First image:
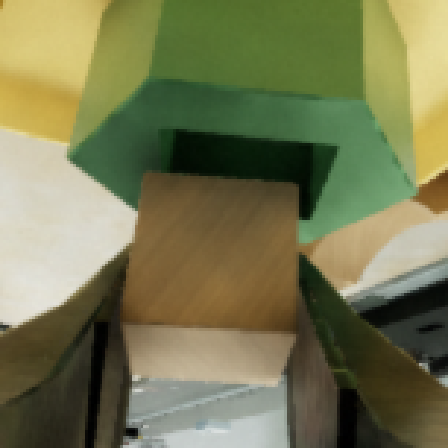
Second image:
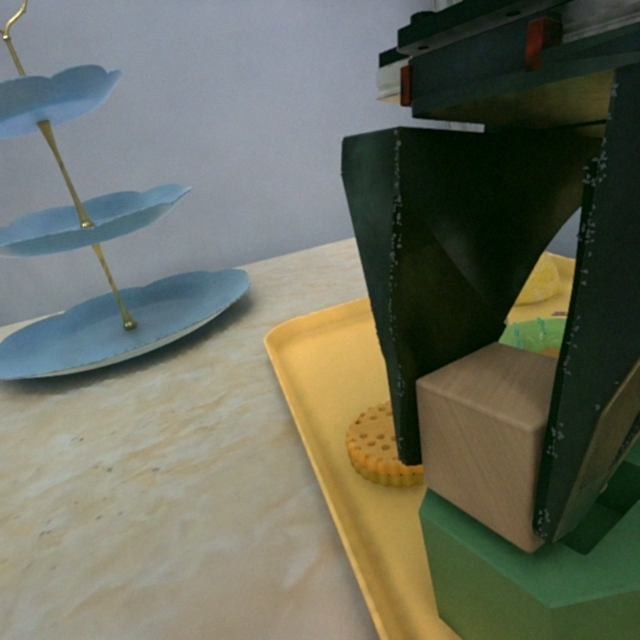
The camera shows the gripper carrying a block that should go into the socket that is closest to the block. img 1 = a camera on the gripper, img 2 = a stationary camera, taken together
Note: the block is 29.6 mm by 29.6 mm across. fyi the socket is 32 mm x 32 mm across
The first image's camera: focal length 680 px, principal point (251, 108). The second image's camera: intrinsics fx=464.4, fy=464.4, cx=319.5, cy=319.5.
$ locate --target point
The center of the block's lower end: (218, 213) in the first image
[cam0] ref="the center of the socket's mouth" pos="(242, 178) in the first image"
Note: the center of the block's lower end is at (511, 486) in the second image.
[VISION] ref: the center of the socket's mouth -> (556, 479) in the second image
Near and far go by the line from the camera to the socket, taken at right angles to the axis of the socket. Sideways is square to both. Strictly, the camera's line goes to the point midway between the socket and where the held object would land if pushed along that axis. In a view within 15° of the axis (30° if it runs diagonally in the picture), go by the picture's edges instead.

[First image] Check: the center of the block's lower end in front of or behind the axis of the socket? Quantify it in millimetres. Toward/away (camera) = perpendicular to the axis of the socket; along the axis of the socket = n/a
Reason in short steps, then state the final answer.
The first image: leading end at (218, 213), socket at (242, 178)
The second image: leading end at (511, 486), socket at (556, 479)
Let g be the gap along the axis, d the offset away from the first image's camera, and s the offset to the right in the first image
s ≈ -4.3 mm
In the first image it looks 7.6 mm out along the axis: 0.89 g + 0.46 d + 0.01 s = 7.6
In the second image it looks -2.5 mm out along the axis: 0.76 g - 0.55 d - 0.35 s = -2.5
Solving: g = 2.8 mm, d = 11.2 mm
Answer: 11.2 mm behind
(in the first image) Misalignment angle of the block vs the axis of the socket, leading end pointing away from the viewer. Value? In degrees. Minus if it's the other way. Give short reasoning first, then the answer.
Leading end at (218, 213)
20 mm back along its center line: (210, 306)
If it were straight, that would be at (207, 309)
The difference has a component of 2.7 px toward the viewer
At about 1.6 px/mm, that's 2.7 / 1.6 = 1.7 mm
Its tail end leans asin(1.7 / 20) = 5° that way, so its leading end points away from the viewer
Answer: 5
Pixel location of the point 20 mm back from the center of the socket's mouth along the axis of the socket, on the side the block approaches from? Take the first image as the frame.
(234, 277)
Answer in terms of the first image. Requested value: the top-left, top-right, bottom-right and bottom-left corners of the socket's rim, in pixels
(158, 127), (339, 146), (311, 220), (163, 205)
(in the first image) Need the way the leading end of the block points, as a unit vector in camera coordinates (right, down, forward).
[0.04, -0.78, 0.62]
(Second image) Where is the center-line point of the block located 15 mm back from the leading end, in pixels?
(510, 433)
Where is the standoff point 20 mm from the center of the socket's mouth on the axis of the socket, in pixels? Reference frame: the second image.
(551, 410)
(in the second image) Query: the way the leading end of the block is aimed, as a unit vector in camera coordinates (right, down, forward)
[0.14, 0.94, 0.32]
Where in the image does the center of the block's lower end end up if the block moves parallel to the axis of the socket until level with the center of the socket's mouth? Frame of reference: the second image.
(512, 495)
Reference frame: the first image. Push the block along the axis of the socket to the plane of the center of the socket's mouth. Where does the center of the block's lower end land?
(219, 201)
